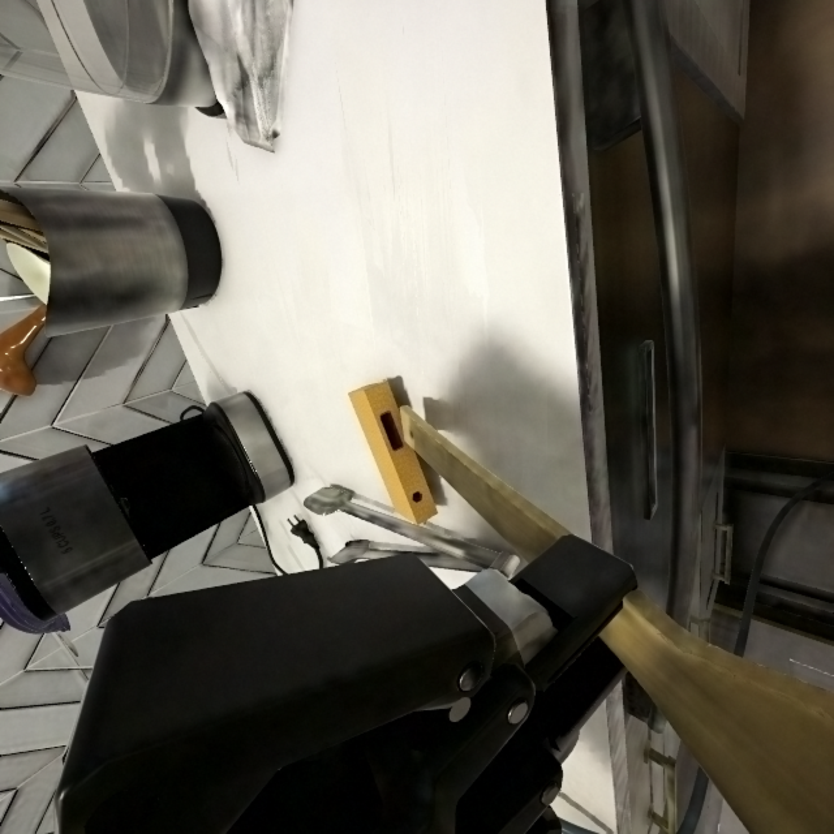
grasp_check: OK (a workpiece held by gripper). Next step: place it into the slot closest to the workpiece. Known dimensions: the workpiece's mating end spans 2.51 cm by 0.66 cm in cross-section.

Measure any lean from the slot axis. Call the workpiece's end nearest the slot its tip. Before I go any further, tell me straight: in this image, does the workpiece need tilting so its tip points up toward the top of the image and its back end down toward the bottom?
No

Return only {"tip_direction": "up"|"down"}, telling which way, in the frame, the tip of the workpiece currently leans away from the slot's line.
{"tip_direction": "up"}

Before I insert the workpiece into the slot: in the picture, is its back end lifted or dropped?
Dropped

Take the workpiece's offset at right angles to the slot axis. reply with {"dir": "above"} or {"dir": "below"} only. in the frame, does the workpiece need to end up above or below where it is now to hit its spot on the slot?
{"dir": "below"}

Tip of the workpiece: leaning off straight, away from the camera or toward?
Away

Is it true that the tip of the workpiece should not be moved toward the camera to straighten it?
No

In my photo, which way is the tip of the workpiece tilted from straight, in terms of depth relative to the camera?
Away from the camera

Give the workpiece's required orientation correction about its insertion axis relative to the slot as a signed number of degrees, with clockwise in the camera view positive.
-9°

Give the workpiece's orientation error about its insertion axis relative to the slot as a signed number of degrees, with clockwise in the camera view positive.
9°

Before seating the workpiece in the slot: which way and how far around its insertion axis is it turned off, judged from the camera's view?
clockwise 9°

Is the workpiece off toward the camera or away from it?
away

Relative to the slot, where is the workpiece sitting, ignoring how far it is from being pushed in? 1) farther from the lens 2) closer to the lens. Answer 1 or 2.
1

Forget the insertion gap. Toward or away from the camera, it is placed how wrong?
Too far away from the camera
